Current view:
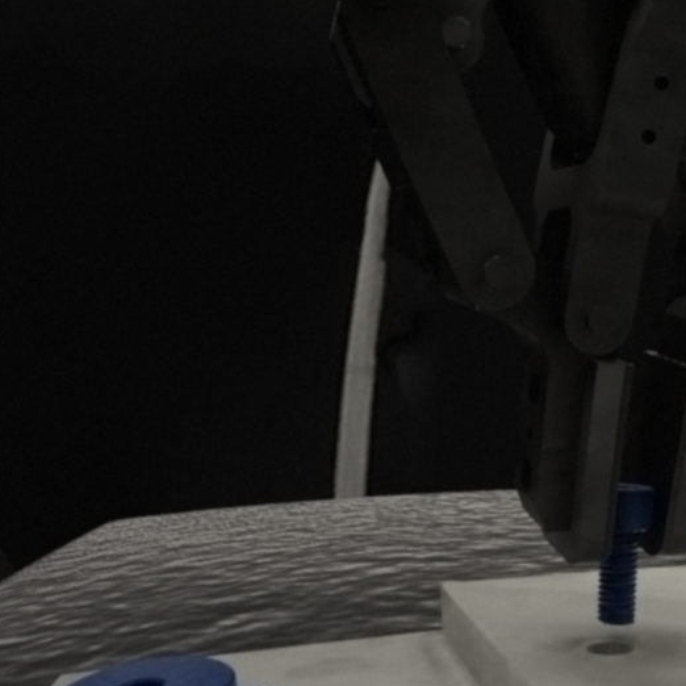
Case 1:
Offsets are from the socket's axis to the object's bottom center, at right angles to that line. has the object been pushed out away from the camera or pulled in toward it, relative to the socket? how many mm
pushed out away from the camera, 7 mm

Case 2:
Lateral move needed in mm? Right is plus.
-1 mm

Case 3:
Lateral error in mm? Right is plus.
1 mm

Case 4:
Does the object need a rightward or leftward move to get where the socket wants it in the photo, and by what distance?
Leftward, 1 mm
